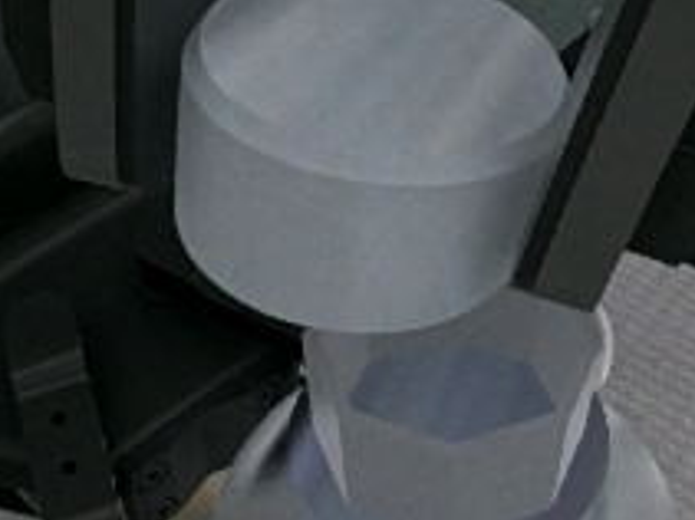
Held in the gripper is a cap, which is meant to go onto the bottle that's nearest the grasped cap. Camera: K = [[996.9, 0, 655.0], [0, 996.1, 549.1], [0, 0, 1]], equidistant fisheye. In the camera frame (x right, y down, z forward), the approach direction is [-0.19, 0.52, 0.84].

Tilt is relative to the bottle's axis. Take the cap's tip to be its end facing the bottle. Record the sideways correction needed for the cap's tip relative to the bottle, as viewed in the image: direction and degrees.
Right, 10°

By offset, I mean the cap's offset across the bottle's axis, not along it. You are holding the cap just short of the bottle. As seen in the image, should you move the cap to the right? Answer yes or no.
Yes

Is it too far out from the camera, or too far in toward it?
Too far out from the camera, 10.9 mm.

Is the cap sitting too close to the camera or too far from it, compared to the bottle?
Too far

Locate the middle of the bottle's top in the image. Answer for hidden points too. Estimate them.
[453, 334]

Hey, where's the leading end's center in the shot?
[352, 203]

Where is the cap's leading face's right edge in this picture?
[522, 224]

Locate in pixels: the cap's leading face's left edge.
[176, 189]

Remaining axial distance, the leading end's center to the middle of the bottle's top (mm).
5.7 mm

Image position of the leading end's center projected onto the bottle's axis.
[455, 286]

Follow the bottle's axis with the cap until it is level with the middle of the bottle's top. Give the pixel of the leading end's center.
[353, 251]
